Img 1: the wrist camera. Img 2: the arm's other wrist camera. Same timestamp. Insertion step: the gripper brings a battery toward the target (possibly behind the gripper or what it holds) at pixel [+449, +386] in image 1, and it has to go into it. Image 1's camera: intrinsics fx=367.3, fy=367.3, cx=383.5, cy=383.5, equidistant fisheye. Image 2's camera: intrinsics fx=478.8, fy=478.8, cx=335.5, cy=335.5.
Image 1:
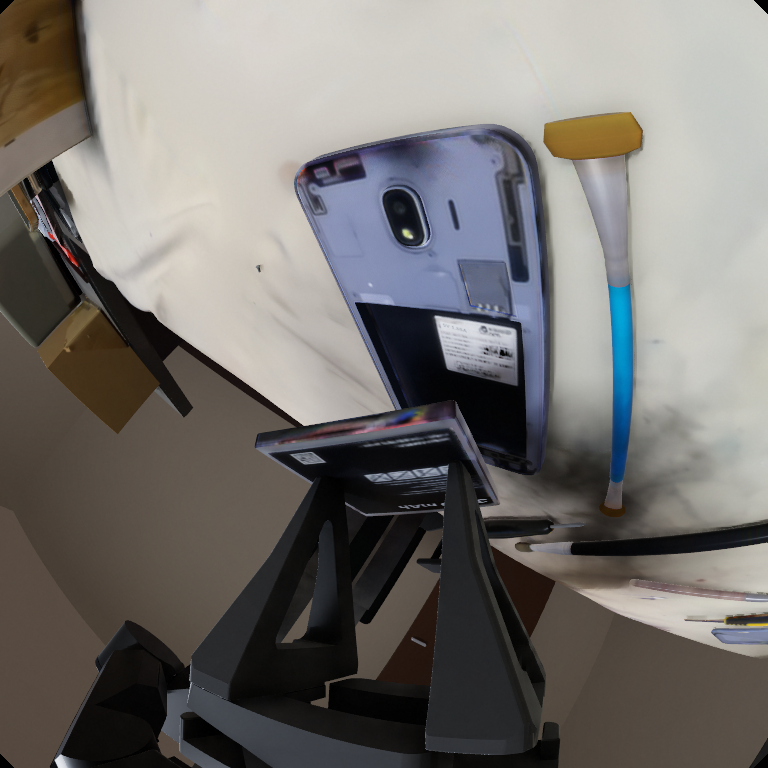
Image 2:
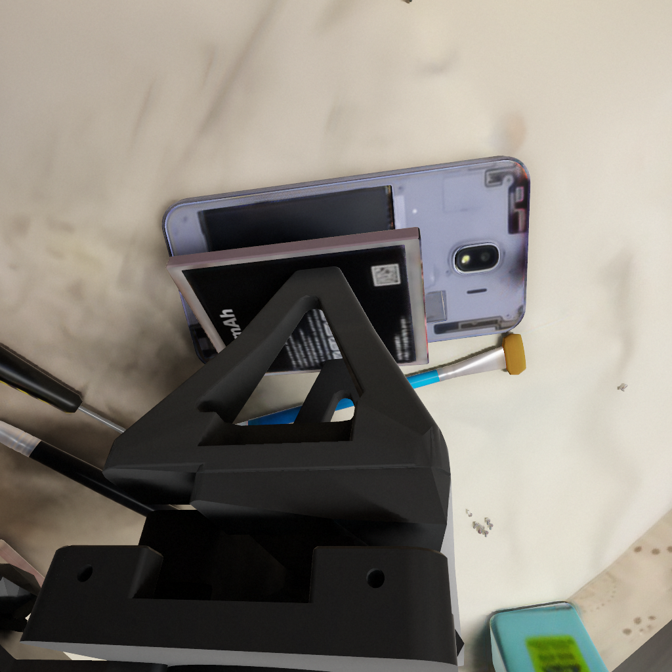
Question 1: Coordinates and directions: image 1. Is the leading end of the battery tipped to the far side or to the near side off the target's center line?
far side
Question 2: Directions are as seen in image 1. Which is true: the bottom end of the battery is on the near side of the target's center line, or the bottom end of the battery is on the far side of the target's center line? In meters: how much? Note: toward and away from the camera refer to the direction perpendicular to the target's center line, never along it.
near side, 0.0018 m
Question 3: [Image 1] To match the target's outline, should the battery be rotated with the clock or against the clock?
with
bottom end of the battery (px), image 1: (396, 471)
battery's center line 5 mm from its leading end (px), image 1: (396, 484)
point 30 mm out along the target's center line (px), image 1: (414, 444)
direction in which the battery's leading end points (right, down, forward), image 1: [0.06, -0.82, 0.57]
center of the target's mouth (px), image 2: (307, 275)
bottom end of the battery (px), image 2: (311, 310)
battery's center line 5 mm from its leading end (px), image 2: (310, 320)
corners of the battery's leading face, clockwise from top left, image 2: (167, 256), (419, 225), (428, 354), (235, 369)
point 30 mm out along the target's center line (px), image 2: (306, 297)
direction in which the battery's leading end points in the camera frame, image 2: [0.04, -0.77, 0.63]
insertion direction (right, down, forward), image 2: [-0.04, -0.40, 0.92]
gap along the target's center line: 0.0431 m
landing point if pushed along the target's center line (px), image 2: (311, 275)
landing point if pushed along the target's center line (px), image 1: (449, 383)
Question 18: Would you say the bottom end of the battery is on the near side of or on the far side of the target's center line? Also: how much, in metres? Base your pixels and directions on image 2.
far side, 0.0001 m
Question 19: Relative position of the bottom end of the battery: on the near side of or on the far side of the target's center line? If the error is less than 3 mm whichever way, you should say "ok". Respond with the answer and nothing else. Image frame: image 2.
ok
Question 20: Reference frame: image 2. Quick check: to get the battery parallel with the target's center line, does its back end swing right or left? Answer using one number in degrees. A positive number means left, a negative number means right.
-3.2
